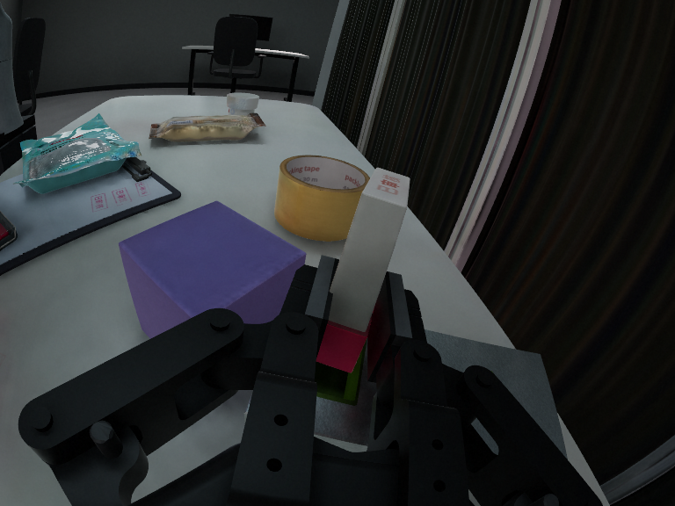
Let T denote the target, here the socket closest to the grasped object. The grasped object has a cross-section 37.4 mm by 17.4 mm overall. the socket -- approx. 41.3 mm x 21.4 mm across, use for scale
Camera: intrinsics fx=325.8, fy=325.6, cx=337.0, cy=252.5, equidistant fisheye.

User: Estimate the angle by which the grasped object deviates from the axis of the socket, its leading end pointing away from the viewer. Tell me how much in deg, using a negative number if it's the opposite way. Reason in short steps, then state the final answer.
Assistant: If it were straight, the grasped object would be seen about 42° from end-on
It's seen about 47° from end-on
Its top leans 47 - 42 = 5° away from the viewer, so its leading end points toward the viewer
So: -5

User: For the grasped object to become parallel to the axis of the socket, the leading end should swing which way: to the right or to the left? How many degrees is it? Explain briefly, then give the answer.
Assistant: Leading end at (340, 332)
50 mm back along its center line: (377, 221)
If it were straight, that would be at (373, 226)
The difference has a component of 2.2 px to the right
At about 3.22 px/mm, that's 2.2 / 3.22 = 0.7 mm
Its top leans asin(0.7 / 50) = 1° that way, so its leading end points to the left
So: Right, 1 degree

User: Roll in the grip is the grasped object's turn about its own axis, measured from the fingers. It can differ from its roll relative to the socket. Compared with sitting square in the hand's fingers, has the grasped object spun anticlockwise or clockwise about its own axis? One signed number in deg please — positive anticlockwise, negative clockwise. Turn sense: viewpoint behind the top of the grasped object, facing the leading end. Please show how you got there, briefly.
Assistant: Across its leading end, its midline runs from (319, 325) to (361, 339)
Square in the fingers, that would run from (319, 327) to (361, 337)
So it's rolled about 9° clockwise
So: -9

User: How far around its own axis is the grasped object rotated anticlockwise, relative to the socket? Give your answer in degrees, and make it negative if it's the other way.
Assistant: -5
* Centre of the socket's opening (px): (337, 355)
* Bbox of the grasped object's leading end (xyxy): [305, 299, 368, 373]
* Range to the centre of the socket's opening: 14.3 cm
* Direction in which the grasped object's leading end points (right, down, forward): [-0.23, 0.83, 0.50]
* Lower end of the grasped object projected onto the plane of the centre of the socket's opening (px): (333, 354)
